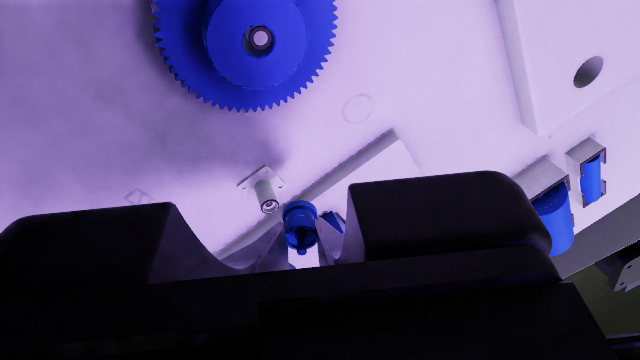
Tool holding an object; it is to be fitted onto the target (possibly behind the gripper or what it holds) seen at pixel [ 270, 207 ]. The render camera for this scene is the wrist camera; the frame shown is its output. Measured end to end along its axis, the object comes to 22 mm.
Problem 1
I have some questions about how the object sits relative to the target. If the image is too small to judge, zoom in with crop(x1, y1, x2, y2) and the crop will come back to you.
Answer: crop(250, 160, 360, 270)
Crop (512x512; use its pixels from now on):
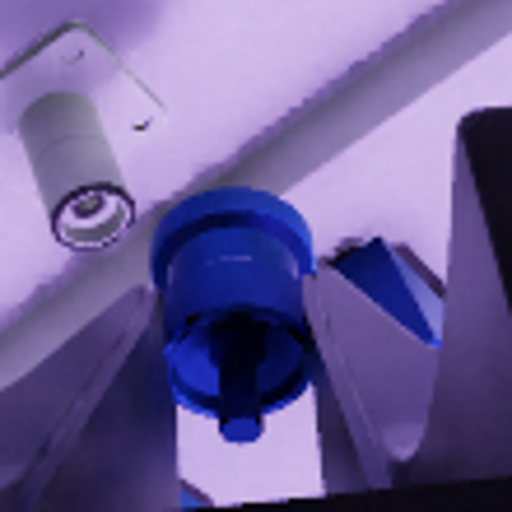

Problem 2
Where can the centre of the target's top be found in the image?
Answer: [93, 220]

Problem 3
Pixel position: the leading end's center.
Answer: [231, 246]

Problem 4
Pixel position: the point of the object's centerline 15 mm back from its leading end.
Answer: [237, 365]

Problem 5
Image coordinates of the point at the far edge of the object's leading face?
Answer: [250, 304]

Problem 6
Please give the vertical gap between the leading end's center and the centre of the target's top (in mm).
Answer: 13.4

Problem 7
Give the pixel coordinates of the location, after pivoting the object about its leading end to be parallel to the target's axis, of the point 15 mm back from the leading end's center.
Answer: [283, 364]

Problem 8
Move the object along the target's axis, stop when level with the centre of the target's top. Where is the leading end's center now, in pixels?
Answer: [189, 153]

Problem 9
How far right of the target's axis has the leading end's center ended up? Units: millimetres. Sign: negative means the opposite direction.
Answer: 10.9

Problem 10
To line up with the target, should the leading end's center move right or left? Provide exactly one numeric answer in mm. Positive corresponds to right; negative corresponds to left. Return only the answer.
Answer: -10.9

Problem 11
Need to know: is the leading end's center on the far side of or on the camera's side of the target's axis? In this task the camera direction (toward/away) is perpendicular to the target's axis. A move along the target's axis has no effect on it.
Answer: camera's side

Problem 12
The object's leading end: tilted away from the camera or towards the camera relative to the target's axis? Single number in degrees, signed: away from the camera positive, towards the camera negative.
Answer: 6
